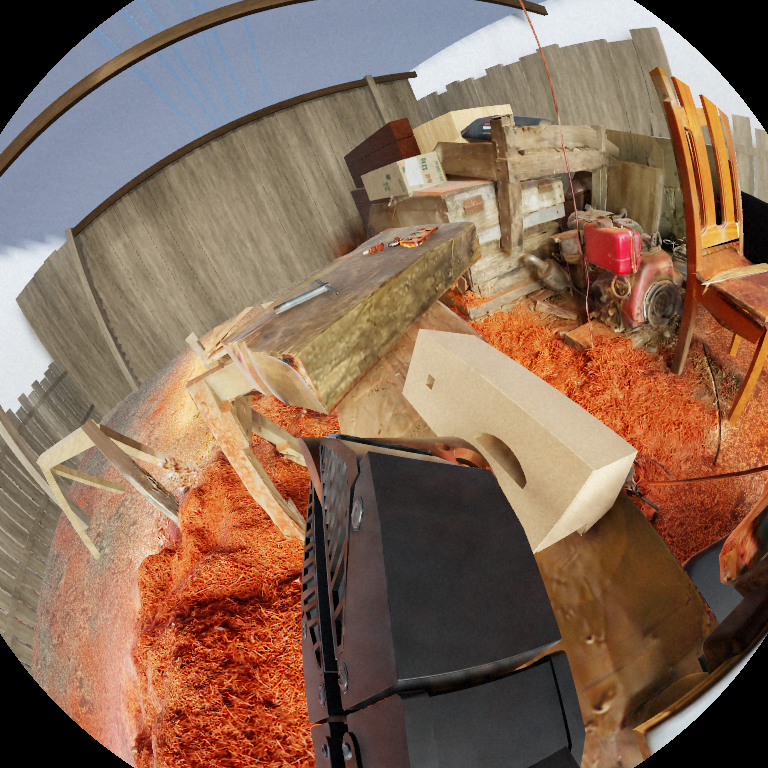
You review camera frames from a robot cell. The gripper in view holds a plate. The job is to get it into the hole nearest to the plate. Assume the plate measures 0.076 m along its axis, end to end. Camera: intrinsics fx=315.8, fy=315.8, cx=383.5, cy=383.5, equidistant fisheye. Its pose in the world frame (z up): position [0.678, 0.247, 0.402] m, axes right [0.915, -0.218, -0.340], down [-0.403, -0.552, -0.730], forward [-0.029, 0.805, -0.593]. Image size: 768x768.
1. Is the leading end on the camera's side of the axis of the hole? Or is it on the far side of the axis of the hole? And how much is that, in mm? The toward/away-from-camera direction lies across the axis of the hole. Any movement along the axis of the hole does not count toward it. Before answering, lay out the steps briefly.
Leading end at (476, 456), hole at (501, 453)
Gap along the axis ≈ 10.8 mm
Pushed straight in, it lands at (493, 453)
Its miss has a component of 7.9 px away from the camera
Scale that way ≈ 1.52 px/mm
Offset = 7.9 / 1.52 = 5.2 mm
Final answer: far side, 5.2 mm

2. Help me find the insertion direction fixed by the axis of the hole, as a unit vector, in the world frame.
[0.81, 0.14, -0.57]

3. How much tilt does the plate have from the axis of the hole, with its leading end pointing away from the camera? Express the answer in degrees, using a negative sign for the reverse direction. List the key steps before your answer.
Leading end at (476, 456)
50 mm back along its center line: (380, 464)
If it were straight, that would be at (371, 470)
The difference has a component of 8.2 px towards the camera
At about 1.1 px/mm, that's 8.2 / 1.1 = 7.5 mm
Its rear end leans asin(7.5 / 50) = 9° that way, so its leading end points away from the camera
Final answer: 9

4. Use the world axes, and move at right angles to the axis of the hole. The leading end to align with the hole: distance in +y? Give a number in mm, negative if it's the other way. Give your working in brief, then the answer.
Move down in the image ≈ 0.6 mm, along [-0.27, -0.77, -0.58]
Move away from the camera ≈ -5.2 mm, along [-0.51, 0.63, -0.59]
y: 0.6 × -0.77 + -5.2 × 0.63 = -3.7 mm
Final answer: -3.7

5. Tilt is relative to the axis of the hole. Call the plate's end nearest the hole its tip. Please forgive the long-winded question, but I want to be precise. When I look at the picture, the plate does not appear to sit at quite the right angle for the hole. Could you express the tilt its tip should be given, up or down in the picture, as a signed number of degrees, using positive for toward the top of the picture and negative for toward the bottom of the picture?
+2°

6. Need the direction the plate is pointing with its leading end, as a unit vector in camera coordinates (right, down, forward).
[0.84, 0.09, 0.54]

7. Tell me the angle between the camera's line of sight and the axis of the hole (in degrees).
45 deg

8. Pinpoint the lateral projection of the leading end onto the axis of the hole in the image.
(484, 456)
